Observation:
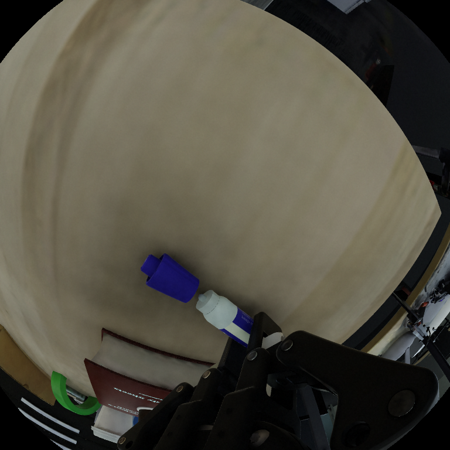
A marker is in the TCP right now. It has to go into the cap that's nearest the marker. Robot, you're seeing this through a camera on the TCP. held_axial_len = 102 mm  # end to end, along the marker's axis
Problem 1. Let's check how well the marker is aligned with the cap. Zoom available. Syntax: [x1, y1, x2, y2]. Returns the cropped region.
[160, 240, 280, 360]
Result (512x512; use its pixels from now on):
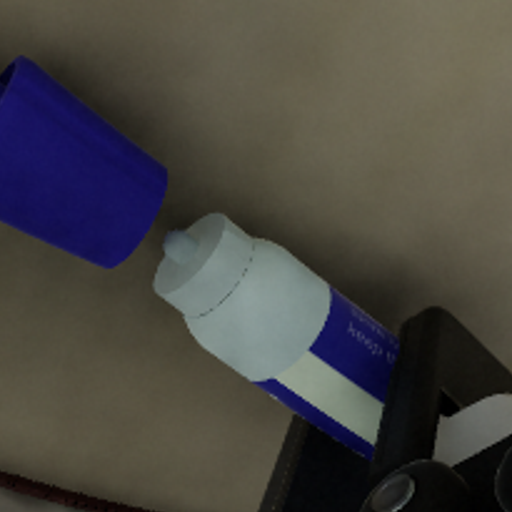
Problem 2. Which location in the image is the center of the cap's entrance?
[132, 215]
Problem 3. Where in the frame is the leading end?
[167, 235]
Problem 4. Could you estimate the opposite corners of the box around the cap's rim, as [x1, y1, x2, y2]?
[101, 168, 164, 263]
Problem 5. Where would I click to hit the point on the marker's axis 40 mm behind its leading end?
[373, 392]
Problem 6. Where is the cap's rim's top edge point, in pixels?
[159, 168]
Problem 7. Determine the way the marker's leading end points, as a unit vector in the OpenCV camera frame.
[-0.69, -0.70, -0.18]
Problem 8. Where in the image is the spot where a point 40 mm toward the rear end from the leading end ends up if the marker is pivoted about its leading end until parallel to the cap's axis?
[389, 350]
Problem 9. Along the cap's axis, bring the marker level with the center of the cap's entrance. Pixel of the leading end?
[131, 215]
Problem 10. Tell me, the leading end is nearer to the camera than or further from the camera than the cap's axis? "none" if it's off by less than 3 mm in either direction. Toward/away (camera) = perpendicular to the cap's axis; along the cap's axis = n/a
none
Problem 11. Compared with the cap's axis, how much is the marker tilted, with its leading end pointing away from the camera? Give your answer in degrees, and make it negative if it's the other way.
+3
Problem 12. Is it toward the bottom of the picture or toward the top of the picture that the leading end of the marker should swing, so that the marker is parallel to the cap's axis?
down
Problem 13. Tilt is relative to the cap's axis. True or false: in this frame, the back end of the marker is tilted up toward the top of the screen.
False
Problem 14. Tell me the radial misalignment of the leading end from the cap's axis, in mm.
0.2 mm
